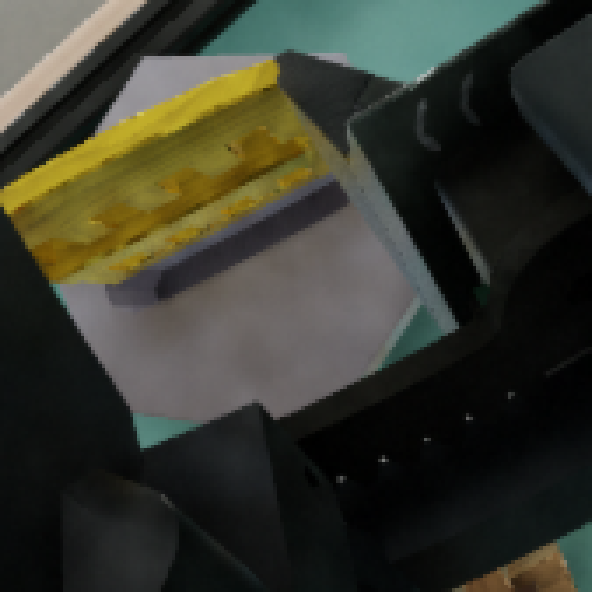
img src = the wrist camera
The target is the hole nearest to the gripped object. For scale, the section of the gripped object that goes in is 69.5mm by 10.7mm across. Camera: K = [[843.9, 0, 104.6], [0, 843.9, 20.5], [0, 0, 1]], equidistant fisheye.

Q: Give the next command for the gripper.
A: Shift the gripped object 4.4 mm toward the bottom of the picture. Then guide it straight in.

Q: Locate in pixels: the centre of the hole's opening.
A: x=226, y=237

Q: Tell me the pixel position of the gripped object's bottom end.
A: x=224, y=219

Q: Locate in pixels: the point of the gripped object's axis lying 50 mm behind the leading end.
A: x=160, y=196

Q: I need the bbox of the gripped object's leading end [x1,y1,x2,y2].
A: [108, 147, 345, 284]

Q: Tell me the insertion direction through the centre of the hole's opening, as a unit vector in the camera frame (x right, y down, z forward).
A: [0.41, 0.31, 0.86]

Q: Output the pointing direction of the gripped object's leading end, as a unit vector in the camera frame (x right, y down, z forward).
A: [0.39, 0.31, 0.87]

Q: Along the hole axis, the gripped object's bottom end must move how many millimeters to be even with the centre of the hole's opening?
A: Hard to tell at this size: probably 0 to 20 mm. A closer look would help.

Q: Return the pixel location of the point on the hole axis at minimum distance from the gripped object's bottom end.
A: x=223, y=236
